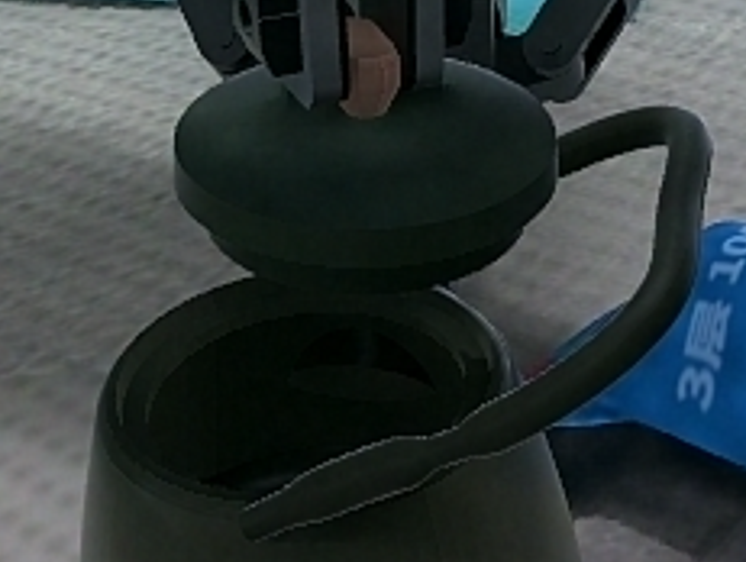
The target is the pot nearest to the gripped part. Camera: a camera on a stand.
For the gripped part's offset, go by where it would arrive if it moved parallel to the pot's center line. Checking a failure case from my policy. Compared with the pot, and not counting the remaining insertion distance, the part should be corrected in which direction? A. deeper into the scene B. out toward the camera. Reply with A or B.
A
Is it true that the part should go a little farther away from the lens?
Yes
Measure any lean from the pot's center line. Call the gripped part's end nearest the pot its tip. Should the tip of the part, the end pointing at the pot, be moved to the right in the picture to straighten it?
Yes
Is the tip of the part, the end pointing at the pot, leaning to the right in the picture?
No
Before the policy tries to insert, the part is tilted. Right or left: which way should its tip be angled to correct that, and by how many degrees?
Right, 5 degrees
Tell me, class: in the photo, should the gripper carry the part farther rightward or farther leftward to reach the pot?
It should carry it farther leftward.
